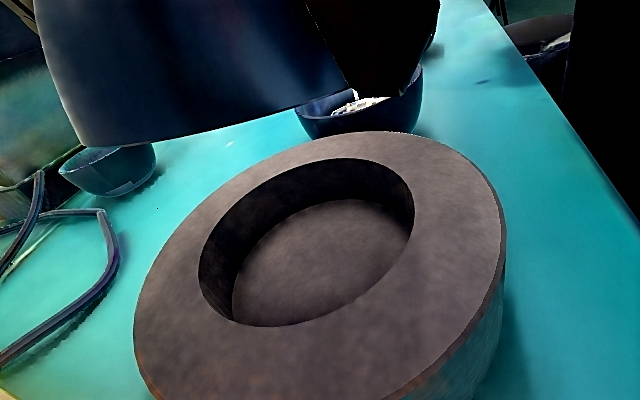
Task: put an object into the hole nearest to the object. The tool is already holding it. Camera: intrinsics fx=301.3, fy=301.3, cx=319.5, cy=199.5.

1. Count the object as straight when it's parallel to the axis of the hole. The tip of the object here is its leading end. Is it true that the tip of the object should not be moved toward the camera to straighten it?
Yes
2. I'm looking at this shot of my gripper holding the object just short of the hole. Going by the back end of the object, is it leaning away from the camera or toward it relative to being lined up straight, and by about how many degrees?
Away from the camera, 7°
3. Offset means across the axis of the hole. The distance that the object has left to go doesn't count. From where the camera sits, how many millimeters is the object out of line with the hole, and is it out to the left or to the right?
1.1 mm, to the right
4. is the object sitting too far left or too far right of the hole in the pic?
too far right
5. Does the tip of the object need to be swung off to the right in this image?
Yes.
